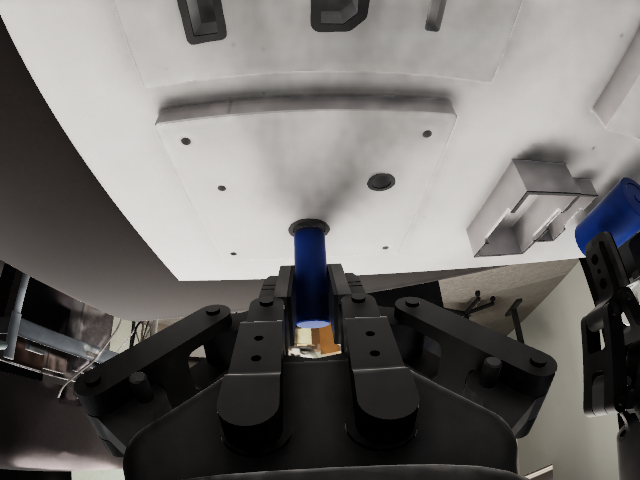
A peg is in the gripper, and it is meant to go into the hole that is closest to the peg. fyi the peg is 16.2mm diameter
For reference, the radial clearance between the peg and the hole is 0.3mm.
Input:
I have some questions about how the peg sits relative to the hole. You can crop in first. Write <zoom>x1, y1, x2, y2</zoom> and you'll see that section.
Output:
<zoom>220, 190, 390, 360</zoom>
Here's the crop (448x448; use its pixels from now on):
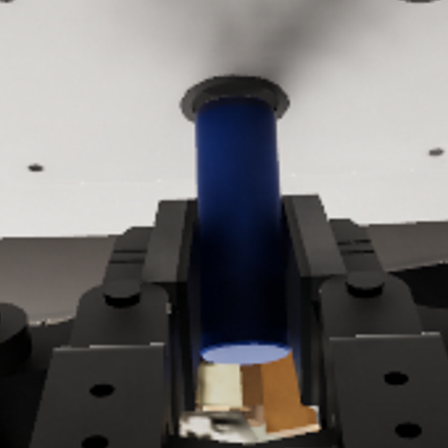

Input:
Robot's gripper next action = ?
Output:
Shift the peg 0.0026 m toward the viewer. Then slide it straight in.

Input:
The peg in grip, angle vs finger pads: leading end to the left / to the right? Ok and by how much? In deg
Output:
0 degrees
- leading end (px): [235, 114]
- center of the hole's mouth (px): [235, 105]
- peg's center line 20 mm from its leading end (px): [239, 206]
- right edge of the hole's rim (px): [278, 103]
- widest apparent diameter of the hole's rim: 87 px
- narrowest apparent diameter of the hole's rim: 45 px
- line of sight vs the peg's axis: 61 degrees
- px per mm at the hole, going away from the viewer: 2.6
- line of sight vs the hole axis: 59 degrees
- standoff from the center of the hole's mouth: 0.0004 m
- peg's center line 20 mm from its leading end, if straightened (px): [239, 204]
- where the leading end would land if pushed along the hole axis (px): [235, 112]
